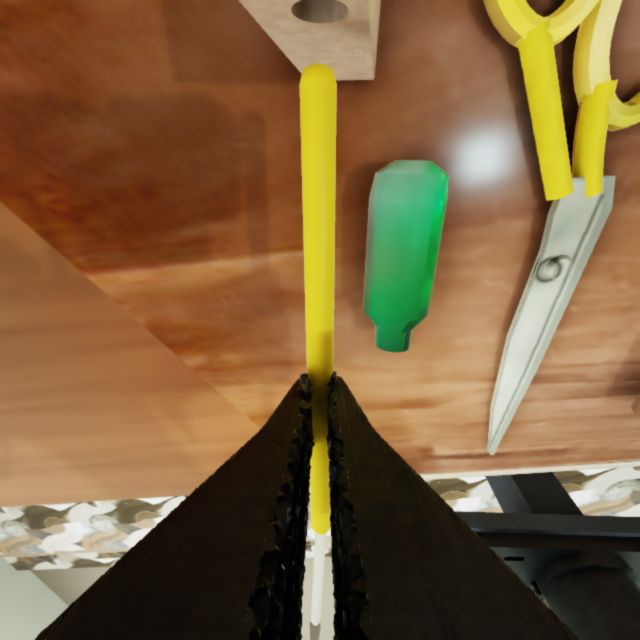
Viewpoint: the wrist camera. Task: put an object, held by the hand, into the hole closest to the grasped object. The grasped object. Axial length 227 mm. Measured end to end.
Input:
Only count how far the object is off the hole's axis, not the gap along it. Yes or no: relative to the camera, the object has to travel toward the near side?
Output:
Yes
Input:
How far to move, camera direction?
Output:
2.1 mm toward the camera.
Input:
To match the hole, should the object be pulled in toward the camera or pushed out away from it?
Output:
Pulled in
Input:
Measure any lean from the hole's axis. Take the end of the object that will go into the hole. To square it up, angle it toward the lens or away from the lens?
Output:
Toward the lens
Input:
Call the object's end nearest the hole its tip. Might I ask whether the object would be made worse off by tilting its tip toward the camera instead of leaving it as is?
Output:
No
